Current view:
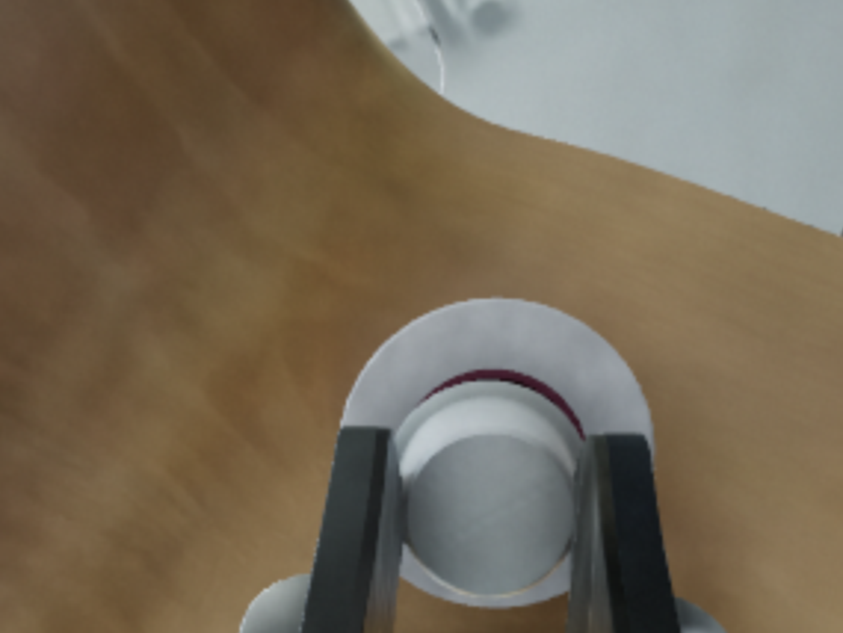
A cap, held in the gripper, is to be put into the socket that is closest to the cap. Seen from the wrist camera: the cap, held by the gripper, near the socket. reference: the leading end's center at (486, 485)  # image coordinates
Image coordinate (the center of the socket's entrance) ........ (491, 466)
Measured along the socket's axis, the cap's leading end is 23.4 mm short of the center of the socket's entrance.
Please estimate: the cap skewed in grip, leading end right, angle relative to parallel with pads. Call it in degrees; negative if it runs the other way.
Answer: -1

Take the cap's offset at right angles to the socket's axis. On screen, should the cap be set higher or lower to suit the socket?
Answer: lower

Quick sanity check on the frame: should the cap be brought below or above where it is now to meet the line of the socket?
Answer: Below

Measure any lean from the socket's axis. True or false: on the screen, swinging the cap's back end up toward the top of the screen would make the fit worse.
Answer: True

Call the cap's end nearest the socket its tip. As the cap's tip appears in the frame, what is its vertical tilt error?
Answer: Tip tilted down
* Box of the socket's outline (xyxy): [406, 377, 580, 547]
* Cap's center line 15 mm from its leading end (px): (488, 505)
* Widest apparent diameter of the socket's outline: 174 px
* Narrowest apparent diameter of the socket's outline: 169 px
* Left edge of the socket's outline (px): (406, 464)
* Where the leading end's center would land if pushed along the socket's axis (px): (490, 459)
